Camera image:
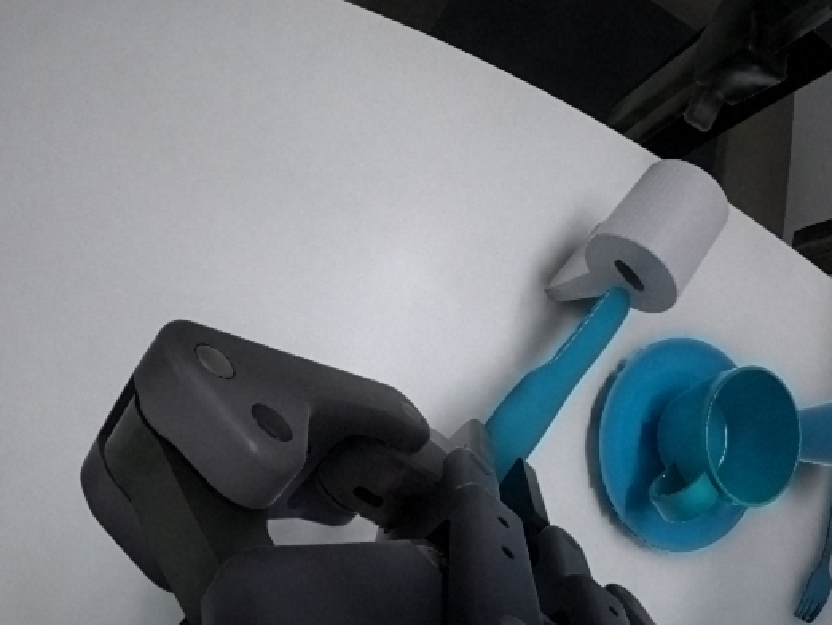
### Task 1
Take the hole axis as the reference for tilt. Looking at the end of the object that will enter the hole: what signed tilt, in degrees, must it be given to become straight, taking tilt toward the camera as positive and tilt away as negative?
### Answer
11°

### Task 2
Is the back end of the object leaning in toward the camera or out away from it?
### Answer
toward

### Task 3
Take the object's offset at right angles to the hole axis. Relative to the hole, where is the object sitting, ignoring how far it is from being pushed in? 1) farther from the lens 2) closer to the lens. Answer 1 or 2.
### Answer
1

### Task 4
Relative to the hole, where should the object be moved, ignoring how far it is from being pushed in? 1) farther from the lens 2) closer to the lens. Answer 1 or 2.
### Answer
2
